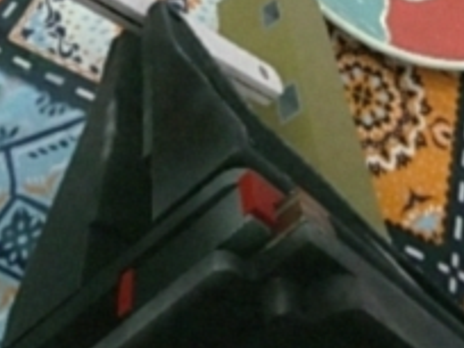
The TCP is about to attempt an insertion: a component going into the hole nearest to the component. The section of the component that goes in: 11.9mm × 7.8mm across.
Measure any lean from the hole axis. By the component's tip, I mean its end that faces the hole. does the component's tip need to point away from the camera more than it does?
no

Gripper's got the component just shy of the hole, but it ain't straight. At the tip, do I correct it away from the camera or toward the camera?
Toward

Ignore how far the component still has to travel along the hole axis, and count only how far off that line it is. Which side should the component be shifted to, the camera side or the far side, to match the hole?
The far side, 5.7 mm.

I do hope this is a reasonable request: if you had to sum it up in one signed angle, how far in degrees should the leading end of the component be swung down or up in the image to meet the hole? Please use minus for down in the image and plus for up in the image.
-5°

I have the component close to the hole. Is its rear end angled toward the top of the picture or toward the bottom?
Bottom

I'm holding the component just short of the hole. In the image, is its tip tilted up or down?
Up
